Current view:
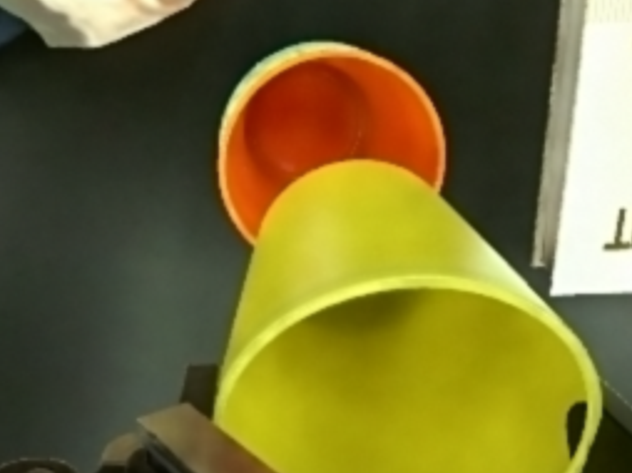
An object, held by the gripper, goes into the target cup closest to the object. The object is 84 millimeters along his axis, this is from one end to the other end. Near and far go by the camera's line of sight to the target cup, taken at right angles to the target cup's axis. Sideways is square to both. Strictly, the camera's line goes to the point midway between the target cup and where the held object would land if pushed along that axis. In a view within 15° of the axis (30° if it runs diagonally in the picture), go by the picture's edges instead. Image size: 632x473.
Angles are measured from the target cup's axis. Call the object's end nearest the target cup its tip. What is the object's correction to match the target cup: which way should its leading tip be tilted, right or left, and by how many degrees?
Left, 7 degrees
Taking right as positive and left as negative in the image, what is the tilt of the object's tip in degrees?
7°
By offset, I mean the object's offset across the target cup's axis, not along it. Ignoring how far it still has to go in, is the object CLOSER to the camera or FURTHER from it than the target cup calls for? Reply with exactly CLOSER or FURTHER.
FURTHER
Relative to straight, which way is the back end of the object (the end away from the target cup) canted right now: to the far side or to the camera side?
Far side
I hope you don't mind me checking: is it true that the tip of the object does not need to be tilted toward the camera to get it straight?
Yes
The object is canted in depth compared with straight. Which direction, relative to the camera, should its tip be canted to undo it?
Away from the camera
